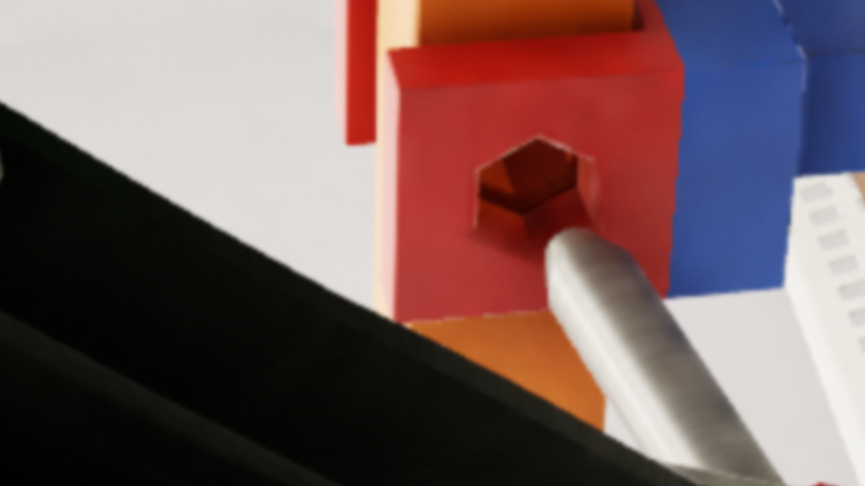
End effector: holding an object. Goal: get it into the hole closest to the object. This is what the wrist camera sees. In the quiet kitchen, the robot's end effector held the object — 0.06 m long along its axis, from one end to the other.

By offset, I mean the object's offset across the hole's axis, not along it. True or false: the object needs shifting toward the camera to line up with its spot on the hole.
True
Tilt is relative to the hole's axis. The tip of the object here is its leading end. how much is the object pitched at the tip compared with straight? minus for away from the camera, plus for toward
+5.3°
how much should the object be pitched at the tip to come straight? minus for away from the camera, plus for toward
-5.3°
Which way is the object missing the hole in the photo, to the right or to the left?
It's missing it to the right.
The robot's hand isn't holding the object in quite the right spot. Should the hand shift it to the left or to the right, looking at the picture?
It should shift it to the left.
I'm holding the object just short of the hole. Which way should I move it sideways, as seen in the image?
Left.
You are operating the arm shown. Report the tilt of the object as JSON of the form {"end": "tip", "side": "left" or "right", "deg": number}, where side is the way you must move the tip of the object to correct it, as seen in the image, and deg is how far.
{"end": "tip", "side": "right", "deg": 9.1}
